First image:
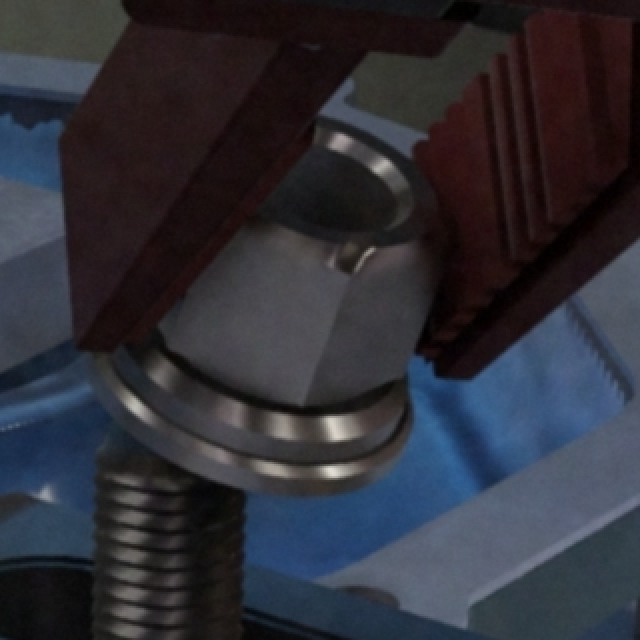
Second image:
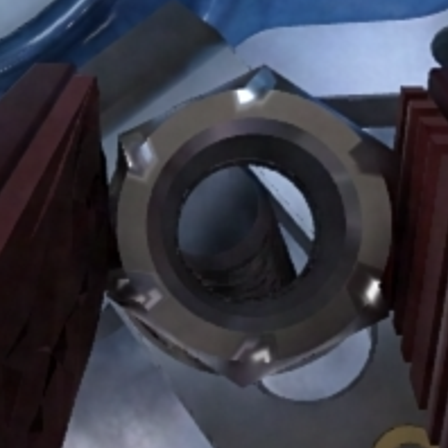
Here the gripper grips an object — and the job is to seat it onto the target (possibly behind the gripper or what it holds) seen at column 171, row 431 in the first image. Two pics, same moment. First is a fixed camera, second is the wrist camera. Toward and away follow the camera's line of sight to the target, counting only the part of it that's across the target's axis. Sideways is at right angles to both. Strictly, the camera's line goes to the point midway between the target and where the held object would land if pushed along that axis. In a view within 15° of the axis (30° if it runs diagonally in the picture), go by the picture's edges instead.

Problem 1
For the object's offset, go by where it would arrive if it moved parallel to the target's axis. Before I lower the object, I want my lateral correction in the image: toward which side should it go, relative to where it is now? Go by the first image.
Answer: The left.
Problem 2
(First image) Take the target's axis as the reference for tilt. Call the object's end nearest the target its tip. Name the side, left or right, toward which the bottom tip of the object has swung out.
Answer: left
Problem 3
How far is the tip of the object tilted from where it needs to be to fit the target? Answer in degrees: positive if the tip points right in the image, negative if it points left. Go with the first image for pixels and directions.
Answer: -15°
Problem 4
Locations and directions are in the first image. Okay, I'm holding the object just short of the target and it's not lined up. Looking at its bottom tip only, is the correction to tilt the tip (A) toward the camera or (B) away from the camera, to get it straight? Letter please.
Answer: A
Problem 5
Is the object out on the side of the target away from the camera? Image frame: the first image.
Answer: No
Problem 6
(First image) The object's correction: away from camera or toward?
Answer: Away from the camera.
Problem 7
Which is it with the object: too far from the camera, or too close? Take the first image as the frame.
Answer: Too close to the camera, 3.2 mm.
